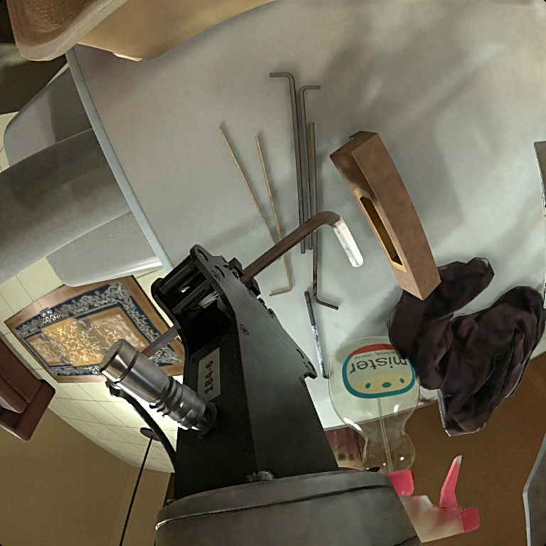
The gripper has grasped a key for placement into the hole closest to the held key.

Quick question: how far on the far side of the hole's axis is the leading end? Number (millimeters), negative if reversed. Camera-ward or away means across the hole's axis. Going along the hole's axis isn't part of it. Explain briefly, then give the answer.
Leading end at [350, 232], hole at [382, 232]
Gap along the axis ≈ 10.5 mm
Pushed straight in, it lands at [361, 222]
Its miss has a component of 9.9 px away from the camera
Scale that way ≈ 0.58 px/mm
Offset = 9.9 / 0.58 = 17.1 mm
Answer: 17.1
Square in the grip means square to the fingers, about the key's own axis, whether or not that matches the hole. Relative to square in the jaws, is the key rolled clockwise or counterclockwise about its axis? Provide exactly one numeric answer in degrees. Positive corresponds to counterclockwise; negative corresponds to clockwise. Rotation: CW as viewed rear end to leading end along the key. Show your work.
Across its leading end, its midline runs from [339, 213] to [360, 248]
Square in the fingers, that would run from [339, 213] to [360, 249]
So it's rolled about 2° clockwise
Answer: -2
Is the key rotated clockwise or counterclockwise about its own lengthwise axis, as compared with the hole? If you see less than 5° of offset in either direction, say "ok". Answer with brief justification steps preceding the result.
Across its leading end, its midline runs from [339, 213] to [360, 248]
Matched to the hole, that would run from [339, 213] to [360, 249]
So it's rolled about 2° clockwise
Answer: ok
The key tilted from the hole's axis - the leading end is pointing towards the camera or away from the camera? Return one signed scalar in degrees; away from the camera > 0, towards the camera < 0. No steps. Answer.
-6
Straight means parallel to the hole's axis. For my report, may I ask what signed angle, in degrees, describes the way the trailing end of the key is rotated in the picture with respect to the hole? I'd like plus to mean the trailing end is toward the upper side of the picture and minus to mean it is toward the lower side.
+3°
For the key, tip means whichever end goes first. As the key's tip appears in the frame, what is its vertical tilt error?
Tip tilted down
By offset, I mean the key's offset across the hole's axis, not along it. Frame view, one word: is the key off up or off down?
up
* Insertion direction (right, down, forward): [0.77, -0.64, 0.00]
